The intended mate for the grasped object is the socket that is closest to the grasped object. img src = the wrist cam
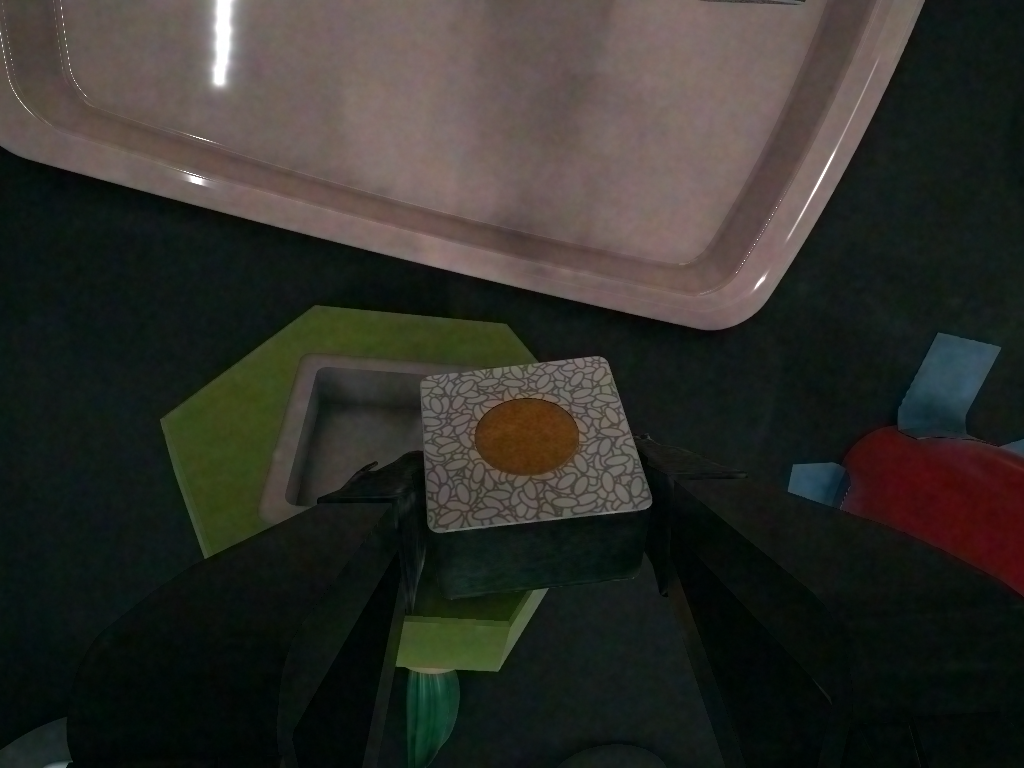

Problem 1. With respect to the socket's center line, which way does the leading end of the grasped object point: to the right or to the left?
right
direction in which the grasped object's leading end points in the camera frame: [0.03, 0.72, 0.70]
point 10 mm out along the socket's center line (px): x=397, y=405
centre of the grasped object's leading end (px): x=527, y=506
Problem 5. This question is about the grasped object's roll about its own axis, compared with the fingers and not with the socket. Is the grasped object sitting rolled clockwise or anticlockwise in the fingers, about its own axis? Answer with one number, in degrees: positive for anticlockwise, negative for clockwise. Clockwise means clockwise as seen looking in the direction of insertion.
5
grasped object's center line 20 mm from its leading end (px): x=526, y=438
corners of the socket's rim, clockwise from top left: x=318, y=364, x=488, y=380, x=486, y=520, x=282, y=506
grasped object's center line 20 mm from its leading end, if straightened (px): x=544, y=439
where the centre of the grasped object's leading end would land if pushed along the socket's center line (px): x=521, y=530
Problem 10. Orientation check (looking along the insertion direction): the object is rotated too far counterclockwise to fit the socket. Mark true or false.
True
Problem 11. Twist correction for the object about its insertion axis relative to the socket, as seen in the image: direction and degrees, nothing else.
clockwise 7°
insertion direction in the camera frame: [-0.14, 0.71, 0.69]
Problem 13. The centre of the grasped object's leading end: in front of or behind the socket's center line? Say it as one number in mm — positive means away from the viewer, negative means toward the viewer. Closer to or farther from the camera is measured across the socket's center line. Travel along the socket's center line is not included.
-20.7
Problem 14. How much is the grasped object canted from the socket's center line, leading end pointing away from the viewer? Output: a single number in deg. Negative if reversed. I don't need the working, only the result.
1
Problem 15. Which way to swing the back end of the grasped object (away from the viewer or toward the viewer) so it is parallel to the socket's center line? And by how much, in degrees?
away, 1°
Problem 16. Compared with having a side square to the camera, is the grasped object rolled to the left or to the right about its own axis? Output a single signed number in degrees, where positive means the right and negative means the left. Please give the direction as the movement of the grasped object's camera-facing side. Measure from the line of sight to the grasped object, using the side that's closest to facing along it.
7
